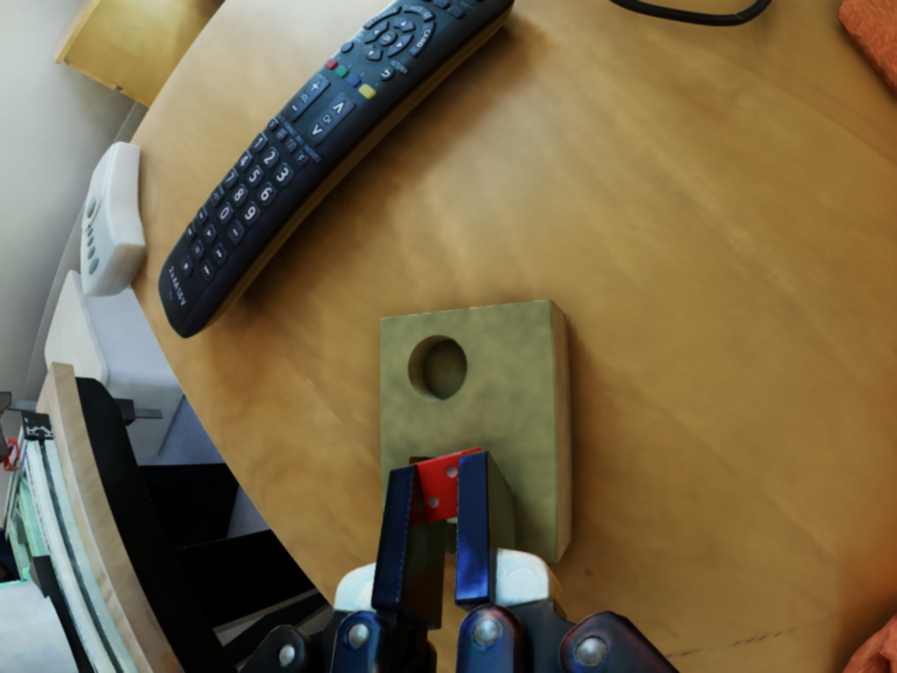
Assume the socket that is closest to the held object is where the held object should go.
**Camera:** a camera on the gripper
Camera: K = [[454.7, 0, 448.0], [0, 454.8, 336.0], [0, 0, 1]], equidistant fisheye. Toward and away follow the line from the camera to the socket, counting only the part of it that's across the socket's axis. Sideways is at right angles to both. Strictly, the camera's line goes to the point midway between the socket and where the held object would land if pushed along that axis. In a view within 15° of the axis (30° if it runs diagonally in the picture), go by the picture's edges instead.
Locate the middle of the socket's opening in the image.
[438, 489]
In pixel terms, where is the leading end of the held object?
[462, 479]
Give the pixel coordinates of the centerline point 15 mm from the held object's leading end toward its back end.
[443, 488]
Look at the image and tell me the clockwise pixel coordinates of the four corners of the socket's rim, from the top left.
[408, 456], [469, 458], [470, 524], [410, 518]
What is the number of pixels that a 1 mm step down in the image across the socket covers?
3.4
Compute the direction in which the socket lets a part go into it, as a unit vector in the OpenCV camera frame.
[0.41, 0.14, 0.90]
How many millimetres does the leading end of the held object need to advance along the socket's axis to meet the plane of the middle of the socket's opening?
2.1 mm
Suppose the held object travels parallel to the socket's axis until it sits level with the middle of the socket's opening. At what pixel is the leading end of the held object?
[465, 478]
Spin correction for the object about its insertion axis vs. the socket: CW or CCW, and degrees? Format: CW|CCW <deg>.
CW 15.2
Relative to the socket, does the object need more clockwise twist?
Yes.
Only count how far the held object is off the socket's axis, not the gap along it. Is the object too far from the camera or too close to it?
Too close to the camera, by 9.2 mm.
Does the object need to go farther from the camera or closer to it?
Farther from the camera, by 9.2 mm.
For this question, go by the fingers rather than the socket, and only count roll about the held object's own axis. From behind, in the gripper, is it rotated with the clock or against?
against
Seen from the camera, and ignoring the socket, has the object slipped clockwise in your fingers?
No
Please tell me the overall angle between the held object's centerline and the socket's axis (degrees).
4.5°
